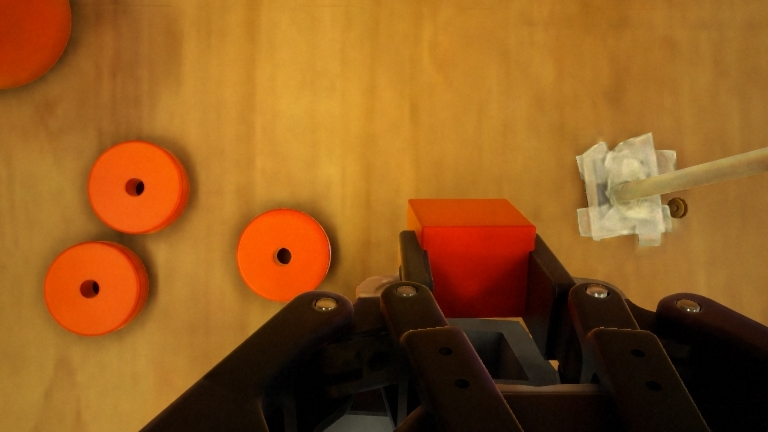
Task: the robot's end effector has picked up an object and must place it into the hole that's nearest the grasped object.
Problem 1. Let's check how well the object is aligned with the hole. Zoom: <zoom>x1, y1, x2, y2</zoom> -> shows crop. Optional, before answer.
<zoom>310, 160, 580, 430</zoom>
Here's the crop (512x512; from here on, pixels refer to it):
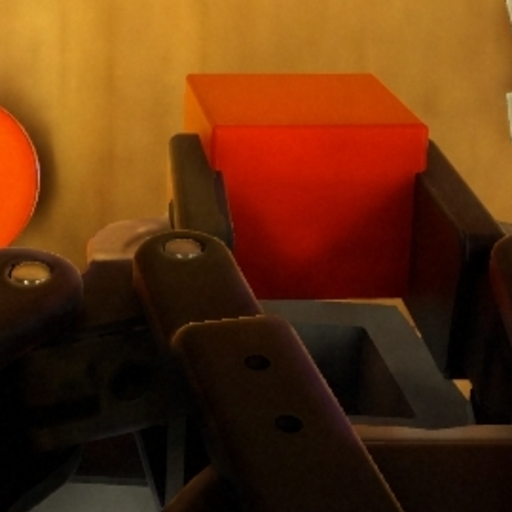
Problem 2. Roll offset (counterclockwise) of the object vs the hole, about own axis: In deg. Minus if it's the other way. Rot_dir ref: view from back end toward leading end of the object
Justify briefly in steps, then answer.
Across its leading end, its midline runs from (190, 258) to (388, 256)
Matched to the hole, that would run from (190, 257) to (389, 257)
So it's rolled about 2° counterclockwise
Final answer: 2
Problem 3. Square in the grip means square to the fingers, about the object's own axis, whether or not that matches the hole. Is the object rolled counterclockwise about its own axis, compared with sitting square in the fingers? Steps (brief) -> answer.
Across its leading end, its midline runs from (190, 258) to (388, 256)
Square in the fingers, that would run from (190, 257) to (389, 257)
So it's rolled about 2° counterclockwise
Final answer: Yes
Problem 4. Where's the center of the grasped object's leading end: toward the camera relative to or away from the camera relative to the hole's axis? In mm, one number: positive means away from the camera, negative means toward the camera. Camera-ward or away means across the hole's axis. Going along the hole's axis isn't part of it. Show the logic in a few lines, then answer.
Leading end at (290, 257), hole at (281, 361)
Gap along the axis ≈ 15.4 mm
Pushed straight in, it lands at (281, 343)
Its miss has a component of 17.5 px away from the camera
Scale that way ≈ 2.33 px/mm
Offset = 17.5 / 2.33 = 7.5 mm
Final answer: 7.5
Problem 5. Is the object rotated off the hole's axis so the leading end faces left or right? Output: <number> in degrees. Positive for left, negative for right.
-3
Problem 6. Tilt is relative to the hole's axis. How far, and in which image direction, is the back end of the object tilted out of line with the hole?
3° to the left
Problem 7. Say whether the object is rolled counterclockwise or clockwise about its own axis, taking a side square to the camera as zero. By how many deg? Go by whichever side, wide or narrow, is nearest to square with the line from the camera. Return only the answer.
13° counterclockwise
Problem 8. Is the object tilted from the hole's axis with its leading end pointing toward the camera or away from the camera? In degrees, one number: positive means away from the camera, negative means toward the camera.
6
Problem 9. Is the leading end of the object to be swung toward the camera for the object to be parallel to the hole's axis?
Yes
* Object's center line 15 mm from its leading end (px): (295, 173)
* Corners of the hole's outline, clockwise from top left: (166, 314), (363, 326), (422, 419), (180, 405)
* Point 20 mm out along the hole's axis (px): (294, 244)
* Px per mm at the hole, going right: 6.2
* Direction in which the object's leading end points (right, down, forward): [-0.01, 0.96, 0.27]
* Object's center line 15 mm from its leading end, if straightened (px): (299, 171)
